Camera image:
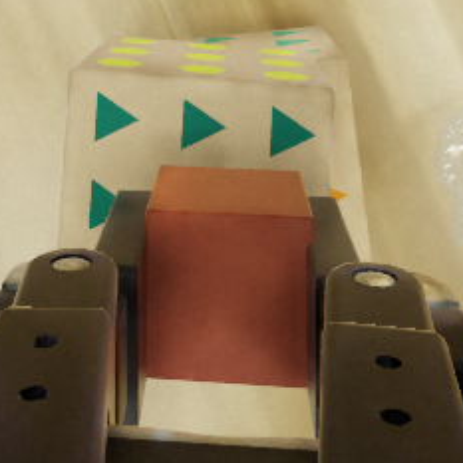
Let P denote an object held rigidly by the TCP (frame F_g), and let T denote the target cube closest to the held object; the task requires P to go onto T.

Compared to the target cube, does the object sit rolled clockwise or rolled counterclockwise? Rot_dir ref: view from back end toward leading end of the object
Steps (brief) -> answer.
Across its leading end, its midline runs from (157,234) to (299,241)
Matched to the target cube, that would run from (158,231) to (299,244)
So it's rolled about 3° counterclockwise
Answer: Counterclockwise

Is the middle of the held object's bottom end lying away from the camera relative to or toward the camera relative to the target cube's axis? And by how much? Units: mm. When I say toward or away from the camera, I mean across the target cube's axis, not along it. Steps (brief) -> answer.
Leading end at (228,238), target cube at (191,214)
Gap along the axis ≈ 16.6 mm
Pushed straight on, it lands at (229,207)
Its miss has a component of 11.8 px toward the camera
Scale that way ≈ 5.13 px/mm
Offset = 11.8 / 5.13 = 2.3 mm
Answer: 2.3 mm toward

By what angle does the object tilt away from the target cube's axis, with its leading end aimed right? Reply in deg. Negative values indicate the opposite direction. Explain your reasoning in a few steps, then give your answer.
Leading end at (228,238)
20 mm back along its center line: (228,283)
If it were straight, that would be at (227,283)
The difference has a component of 1.2 px right
At about 6.49 px/mm, that's 1.2 / 6.49 = 0.2 mm
Its back end leans asin(0.2 / 20) = 1° that way, so its leading end points left
Answer: -1

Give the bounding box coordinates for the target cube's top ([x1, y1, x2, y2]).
[51, 69, 335, 367]

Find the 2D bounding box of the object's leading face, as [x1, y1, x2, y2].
[156, 164, 300, 313]

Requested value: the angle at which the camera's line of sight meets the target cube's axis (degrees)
18

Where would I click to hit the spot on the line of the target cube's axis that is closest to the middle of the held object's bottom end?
(187,245)
